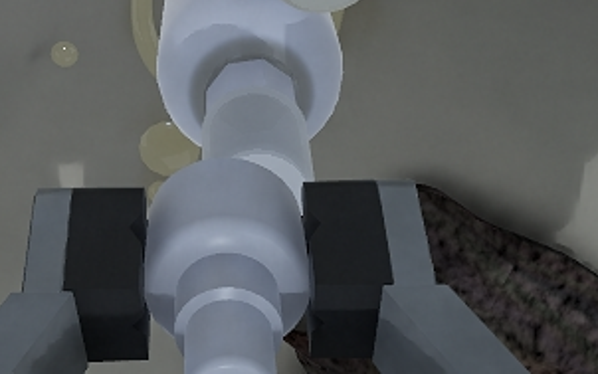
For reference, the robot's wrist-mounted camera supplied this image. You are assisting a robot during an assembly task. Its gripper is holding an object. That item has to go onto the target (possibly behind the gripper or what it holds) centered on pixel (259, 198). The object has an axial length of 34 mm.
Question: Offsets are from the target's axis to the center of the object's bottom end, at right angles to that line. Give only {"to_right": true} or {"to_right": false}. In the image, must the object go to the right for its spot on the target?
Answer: {"to_right": true}
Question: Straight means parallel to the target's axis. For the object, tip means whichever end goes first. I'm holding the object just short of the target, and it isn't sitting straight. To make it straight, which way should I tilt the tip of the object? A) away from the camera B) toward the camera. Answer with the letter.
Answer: A
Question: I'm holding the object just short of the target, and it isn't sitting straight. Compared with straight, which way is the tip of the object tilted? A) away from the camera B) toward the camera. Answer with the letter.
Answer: B
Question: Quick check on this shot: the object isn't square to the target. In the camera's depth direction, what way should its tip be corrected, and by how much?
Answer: Away from the camera, 3°
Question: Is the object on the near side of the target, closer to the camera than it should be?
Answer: Yes
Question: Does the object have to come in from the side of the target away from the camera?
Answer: No
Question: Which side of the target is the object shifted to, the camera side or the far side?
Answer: The camera side, 3 mm.
